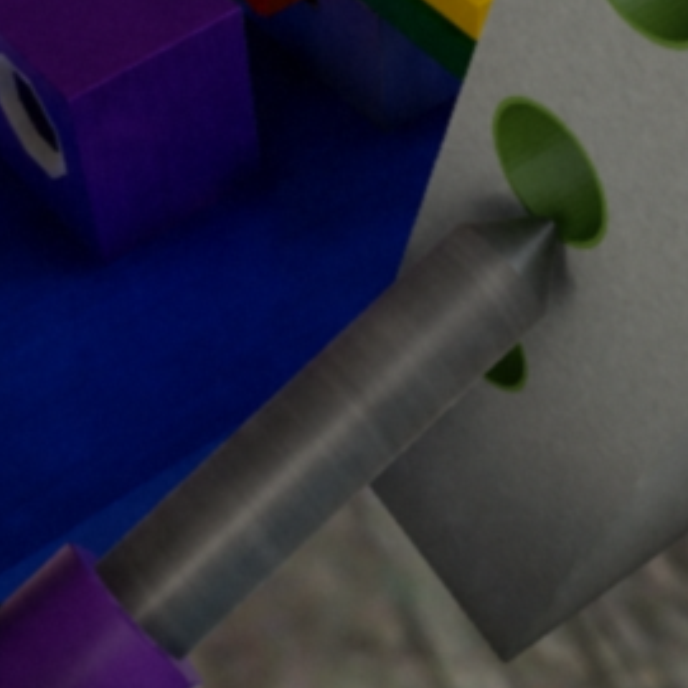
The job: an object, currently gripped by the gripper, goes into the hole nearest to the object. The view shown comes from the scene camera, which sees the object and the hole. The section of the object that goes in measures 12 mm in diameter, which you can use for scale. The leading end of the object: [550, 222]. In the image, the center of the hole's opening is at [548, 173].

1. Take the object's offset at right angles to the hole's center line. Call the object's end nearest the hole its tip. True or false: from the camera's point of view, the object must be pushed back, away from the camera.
False

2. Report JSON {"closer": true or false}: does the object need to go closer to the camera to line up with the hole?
{"closer": true}

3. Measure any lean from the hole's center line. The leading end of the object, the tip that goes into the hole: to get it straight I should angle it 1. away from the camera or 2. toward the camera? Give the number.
1

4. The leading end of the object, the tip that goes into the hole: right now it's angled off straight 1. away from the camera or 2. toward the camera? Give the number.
2

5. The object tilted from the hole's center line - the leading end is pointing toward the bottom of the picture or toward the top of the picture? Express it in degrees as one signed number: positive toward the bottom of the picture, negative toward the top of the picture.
-11

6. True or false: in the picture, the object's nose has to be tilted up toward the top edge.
False

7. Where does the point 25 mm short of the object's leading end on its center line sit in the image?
[357, 404]

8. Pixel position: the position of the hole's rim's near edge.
[581, 152]

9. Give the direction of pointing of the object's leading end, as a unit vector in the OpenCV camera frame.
[0.73, -0.68, 0.06]

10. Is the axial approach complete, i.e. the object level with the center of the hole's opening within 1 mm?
Yes

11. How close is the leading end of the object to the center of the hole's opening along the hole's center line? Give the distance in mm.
0.4 mm

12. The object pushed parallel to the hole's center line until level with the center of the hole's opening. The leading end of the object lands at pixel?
[553, 220]

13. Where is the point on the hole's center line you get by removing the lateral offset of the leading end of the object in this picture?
[545, 175]

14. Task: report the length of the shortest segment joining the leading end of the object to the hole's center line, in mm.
5.8
